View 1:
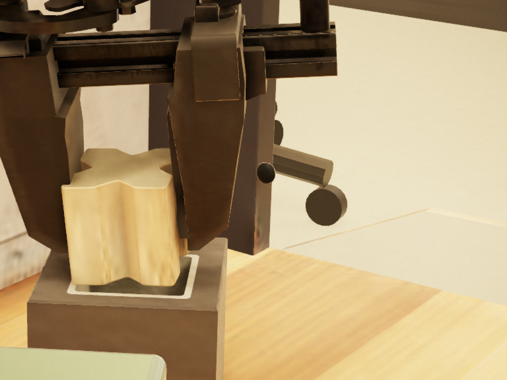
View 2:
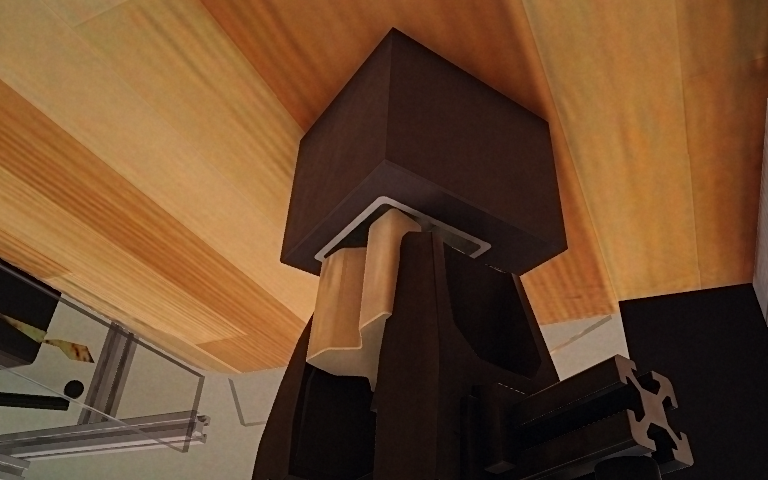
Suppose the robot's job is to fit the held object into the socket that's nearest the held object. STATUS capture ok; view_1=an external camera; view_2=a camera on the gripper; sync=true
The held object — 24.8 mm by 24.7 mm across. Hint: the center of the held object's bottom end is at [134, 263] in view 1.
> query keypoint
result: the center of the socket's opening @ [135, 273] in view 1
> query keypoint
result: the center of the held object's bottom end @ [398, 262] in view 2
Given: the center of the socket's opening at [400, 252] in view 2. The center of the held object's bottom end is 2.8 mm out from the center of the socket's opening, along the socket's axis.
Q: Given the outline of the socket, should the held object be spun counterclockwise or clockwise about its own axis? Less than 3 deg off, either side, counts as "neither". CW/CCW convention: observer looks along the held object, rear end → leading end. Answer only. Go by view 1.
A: Counterclockwise
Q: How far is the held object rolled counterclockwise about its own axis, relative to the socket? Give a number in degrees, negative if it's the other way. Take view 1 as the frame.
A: -6
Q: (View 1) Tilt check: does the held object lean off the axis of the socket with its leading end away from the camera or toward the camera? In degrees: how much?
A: Away, 4 deg
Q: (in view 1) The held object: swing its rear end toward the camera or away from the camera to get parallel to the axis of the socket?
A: Away
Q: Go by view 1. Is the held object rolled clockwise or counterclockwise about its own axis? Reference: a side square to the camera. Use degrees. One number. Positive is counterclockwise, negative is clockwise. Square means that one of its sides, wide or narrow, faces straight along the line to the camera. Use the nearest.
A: -15
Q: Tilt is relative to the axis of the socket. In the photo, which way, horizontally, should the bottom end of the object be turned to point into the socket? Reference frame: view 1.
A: Left
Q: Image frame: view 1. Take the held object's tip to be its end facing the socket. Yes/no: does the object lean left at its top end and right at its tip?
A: yes
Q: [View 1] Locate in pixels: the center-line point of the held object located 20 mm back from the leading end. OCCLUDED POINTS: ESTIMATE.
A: [127, 186]
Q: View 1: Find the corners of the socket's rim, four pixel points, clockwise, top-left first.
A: [89, 252], [192, 256], [184, 296], [74, 291]
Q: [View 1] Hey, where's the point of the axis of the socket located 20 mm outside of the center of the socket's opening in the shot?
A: [136, 194]
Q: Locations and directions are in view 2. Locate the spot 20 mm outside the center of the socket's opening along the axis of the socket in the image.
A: [397, 335]
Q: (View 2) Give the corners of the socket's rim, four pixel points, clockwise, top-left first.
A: [320, 257], [384, 201], [483, 246], [412, 292]
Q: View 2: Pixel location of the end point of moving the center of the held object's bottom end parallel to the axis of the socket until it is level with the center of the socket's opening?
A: [398, 251]
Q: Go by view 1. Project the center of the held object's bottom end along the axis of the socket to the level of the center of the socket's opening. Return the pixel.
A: [134, 274]
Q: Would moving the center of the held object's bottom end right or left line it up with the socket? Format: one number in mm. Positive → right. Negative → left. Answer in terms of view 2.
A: 0.2
